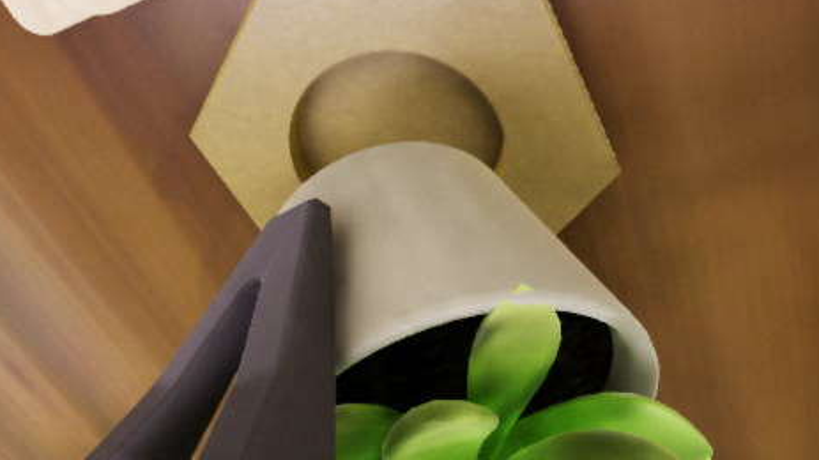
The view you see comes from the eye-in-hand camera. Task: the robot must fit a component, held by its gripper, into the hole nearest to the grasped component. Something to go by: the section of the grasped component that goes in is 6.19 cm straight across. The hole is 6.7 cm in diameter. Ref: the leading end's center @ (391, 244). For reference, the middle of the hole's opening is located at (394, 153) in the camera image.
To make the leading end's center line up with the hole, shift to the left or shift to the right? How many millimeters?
Left, 4.7 mm
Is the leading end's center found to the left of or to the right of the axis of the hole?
Right
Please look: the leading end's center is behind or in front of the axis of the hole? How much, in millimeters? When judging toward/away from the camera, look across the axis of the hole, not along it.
In front, 1.7 mm
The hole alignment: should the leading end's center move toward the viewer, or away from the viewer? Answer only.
Away
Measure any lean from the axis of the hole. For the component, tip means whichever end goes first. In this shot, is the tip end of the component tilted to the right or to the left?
It's tilted to the left.
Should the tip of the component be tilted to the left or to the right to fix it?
The tip should be tilted to the right.
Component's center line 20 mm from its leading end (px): (413, 308)
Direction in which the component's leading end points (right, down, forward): [-0.22, -0.51, 0.83]
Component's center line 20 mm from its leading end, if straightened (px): (378, 306)
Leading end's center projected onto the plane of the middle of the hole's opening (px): (410, 152)
